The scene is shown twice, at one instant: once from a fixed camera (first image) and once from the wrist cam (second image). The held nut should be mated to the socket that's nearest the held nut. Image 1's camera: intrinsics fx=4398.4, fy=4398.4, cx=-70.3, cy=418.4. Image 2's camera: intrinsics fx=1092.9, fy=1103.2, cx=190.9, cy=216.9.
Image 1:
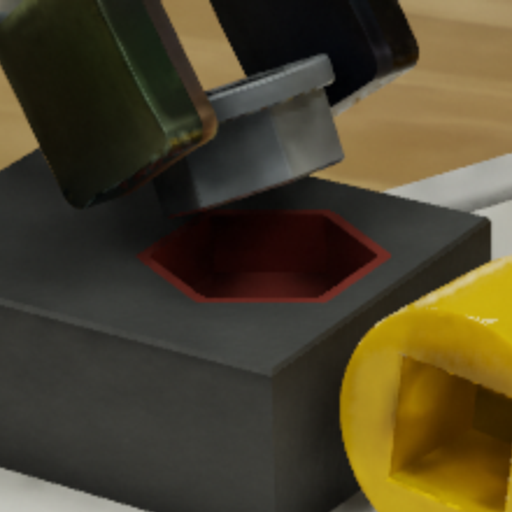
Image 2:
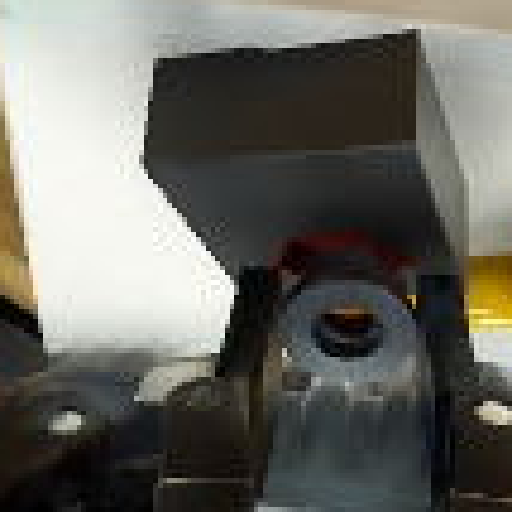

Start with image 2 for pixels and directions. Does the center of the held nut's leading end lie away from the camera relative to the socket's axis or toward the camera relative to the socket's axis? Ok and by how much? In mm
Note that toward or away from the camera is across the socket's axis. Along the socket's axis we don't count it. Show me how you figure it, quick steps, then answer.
Image 2: leading end at [347, 288], socket at [338, 263]
Image 1: leading end at [255, 190], socket at [263, 255]
Let g be the gap along the axis, d the offset away from image 2's camera, and s the offset to the right in image 2
s ≈ 1.9 mm
In image 2 it looks 4.5 mm out along the axis: 0.91 g + 0.41 d = 4.5
In image 1 it looks 7.3 mm out along the axis: 0.91 g - 0.31 d + 0.28 s = 7.3
Solving: g = 6.4 mm, d = -3.2 mm
Answer: toward, 3.2 mm
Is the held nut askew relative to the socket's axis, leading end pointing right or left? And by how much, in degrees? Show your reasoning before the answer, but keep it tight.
Leading end at [347, 288]
10 mm back along its center line: [347, 326]
If it were straight, that would be at [345, 341]
The difference has a component of 1.0 px right
At about 5.76 px/mm, that's 1.0 / 5.76 = 0.2 mm
Its back end leans asin(0.2 / 10) = 1° that way, so its leading end points left
Answer: left, 1°
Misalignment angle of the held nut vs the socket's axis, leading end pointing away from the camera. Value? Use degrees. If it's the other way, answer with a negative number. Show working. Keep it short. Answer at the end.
If it were straight, the held nut would be seen about 67° from end-on
It's seen about 41° from end-on
Its back end leans 67 - 41 = 26° toward the camera, so its leading end points away from the camera
Answer: +26
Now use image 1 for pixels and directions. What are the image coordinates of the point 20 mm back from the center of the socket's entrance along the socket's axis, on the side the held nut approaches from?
[258, 88]
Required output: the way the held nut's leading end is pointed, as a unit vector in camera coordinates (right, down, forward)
[0.32, 0.94, 0.07]
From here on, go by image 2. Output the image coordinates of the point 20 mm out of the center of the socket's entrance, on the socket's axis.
[333, 366]
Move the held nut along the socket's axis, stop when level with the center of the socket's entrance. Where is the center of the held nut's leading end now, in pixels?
[349, 256]
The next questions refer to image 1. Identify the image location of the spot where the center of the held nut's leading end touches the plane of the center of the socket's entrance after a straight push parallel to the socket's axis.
[256, 242]
